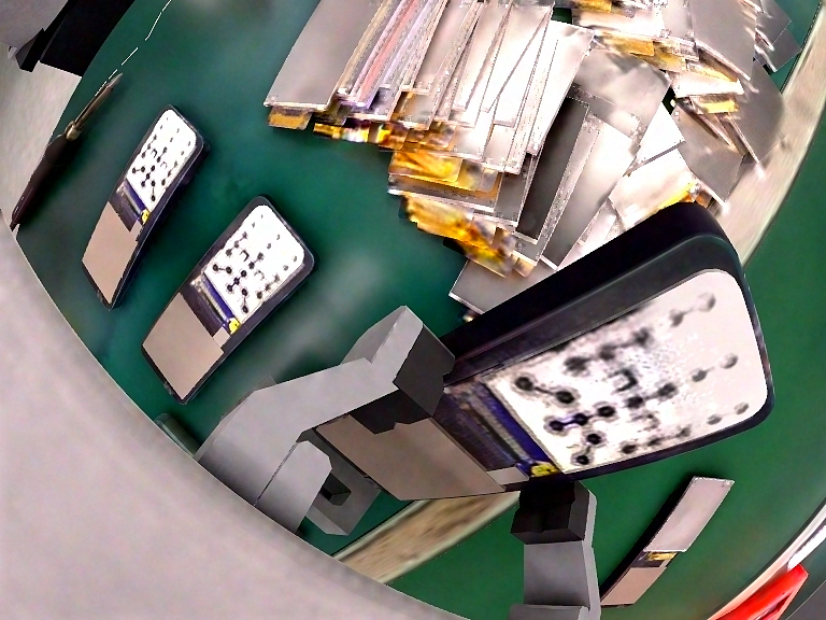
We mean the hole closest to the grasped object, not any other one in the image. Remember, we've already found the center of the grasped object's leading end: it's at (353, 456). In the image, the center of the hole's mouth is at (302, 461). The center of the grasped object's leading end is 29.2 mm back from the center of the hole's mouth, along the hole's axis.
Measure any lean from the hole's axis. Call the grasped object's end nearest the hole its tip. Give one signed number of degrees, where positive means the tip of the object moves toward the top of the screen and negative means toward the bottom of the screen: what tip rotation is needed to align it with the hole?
-5.8

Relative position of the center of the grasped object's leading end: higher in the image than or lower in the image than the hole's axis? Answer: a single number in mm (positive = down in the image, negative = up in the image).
6.7

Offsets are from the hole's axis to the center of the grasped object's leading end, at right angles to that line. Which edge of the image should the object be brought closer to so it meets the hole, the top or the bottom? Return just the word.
top

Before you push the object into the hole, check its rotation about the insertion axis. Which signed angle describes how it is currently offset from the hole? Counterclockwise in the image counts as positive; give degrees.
+5.4°

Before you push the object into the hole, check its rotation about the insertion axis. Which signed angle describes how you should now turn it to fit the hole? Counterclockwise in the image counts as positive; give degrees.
-5.4°

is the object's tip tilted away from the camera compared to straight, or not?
no

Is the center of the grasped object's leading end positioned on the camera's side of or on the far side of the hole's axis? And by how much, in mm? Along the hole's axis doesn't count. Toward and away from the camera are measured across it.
10.0 mm to the far side

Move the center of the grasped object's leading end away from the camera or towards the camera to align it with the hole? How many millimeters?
10.0 mm towards

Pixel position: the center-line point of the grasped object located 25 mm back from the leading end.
(392, 449)

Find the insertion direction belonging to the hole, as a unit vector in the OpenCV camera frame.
[-0.53, 0.49, 0.69]

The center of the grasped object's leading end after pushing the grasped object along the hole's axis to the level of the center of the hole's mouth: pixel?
(327, 466)
